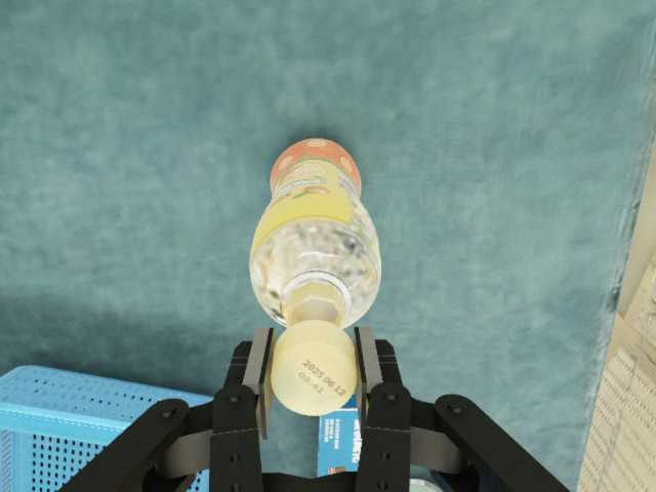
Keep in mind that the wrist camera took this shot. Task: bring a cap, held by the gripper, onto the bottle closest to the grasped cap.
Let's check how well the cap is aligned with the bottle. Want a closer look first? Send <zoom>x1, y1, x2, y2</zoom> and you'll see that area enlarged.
<zoom>230, 240, 400, 410</zoom>
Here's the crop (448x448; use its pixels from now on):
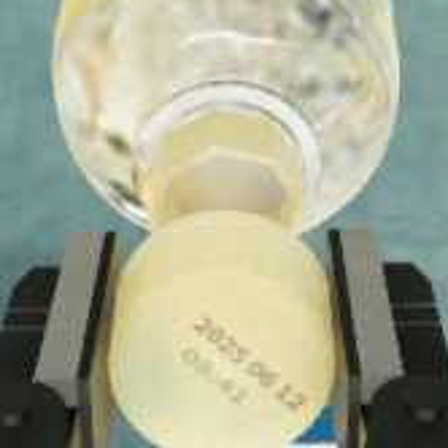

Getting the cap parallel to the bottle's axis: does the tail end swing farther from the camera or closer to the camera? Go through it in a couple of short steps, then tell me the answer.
If it were straight, the cap would be seen about 36° from end-on
It's seen about 31° from end-on
Its tail end leans 36 - 31 = 5° closer to the camera, so its leading end points farther from the camera
=> farther

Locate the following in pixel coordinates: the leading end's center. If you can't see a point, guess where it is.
[223, 305]

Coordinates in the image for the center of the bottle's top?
[226, 215]

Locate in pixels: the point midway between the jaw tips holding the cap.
[223, 309]

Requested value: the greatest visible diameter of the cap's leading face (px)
215

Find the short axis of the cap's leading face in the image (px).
188

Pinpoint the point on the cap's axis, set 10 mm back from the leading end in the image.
[222, 344]

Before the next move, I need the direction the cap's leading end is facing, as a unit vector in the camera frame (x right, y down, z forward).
[-0.01, -0.33, 0.94]

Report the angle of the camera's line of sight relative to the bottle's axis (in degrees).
32

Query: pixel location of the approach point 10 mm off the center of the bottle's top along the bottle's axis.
[226, 251]

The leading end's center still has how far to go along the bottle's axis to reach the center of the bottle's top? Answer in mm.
23.5 mm

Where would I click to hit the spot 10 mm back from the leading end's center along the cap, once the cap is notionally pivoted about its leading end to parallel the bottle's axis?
[223, 349]

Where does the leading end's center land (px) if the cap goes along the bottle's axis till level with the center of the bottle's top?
[223, 217]
